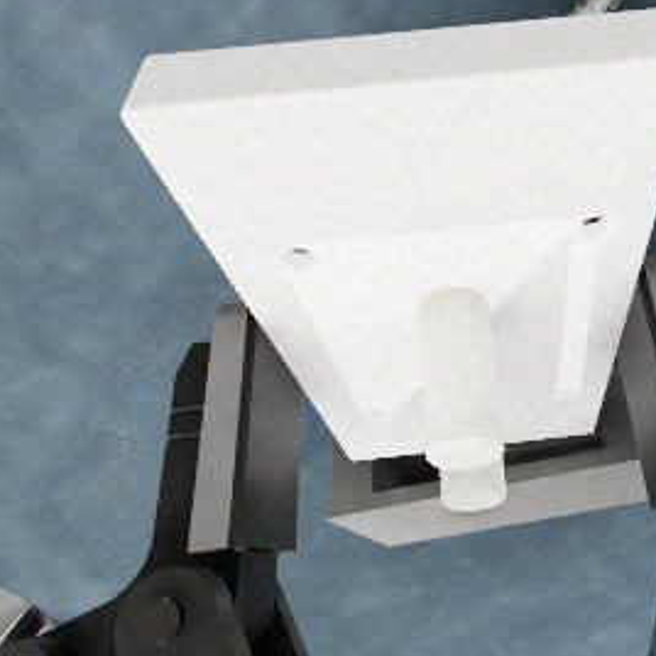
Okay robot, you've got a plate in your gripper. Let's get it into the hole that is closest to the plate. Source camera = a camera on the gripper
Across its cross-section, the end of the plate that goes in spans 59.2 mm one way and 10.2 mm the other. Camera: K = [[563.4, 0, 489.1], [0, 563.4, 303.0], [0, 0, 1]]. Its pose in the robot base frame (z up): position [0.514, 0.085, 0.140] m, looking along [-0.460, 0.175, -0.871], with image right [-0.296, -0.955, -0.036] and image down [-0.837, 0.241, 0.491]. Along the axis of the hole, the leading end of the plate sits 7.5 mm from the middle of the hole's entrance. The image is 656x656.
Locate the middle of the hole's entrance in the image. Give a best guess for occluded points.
(482, 448)
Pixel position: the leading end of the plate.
(471, 428)
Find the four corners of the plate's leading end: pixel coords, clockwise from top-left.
(352, 422), (585, 396), (593, 433), (351, 461)
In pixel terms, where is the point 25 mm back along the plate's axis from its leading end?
(463, 380)
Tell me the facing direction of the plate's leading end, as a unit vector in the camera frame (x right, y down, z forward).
[0.04, 0.58, 0.81]
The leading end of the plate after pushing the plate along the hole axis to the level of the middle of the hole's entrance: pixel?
(480, 438)
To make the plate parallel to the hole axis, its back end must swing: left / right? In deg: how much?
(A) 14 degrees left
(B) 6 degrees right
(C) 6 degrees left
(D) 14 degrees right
A
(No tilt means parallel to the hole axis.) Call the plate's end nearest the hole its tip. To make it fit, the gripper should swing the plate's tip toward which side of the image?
Right
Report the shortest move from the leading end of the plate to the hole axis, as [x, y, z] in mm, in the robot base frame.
[-1.3, -0.3, 2.5]
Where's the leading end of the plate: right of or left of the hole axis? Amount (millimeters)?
Left, 0.6 mm
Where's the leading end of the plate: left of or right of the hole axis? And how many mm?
Left, 0.6 mm
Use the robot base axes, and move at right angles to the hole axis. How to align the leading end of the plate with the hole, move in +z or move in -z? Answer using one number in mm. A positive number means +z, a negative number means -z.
2.5
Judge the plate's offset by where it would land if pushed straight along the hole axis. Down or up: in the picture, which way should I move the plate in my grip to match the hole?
down
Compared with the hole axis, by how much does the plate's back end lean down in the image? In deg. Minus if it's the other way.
-2
